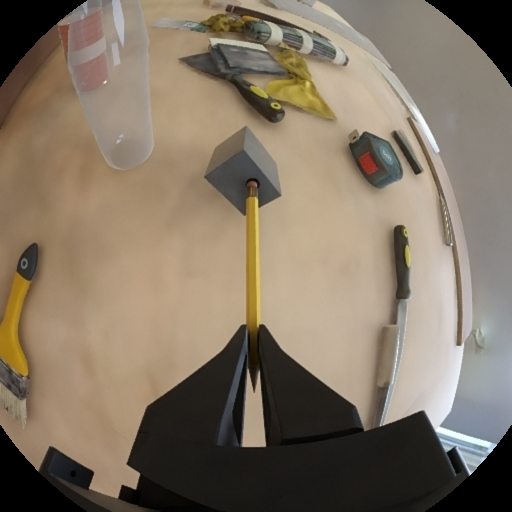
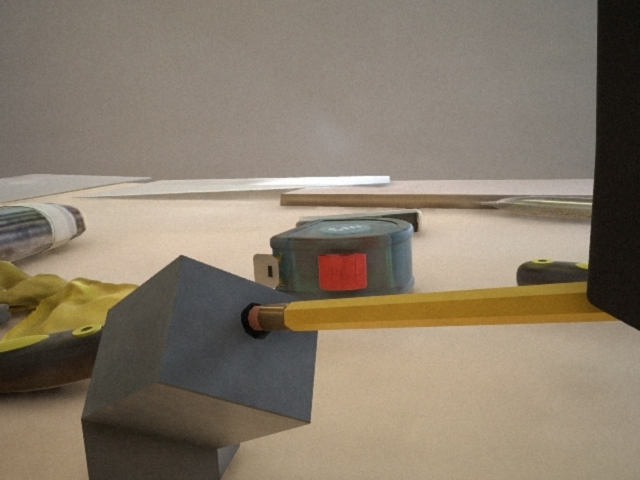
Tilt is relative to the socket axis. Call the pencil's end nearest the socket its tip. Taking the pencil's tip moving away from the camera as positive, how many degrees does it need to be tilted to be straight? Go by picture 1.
17°

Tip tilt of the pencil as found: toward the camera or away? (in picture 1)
As found, the tip is tilted 17° toward the camera.

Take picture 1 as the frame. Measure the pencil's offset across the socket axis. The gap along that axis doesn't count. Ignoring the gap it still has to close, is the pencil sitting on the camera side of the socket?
Yes

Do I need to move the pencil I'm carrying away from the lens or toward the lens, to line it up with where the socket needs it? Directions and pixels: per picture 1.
I need to move it away from the lens.

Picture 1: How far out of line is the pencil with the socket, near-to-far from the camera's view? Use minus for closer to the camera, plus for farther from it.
-0.9 mm
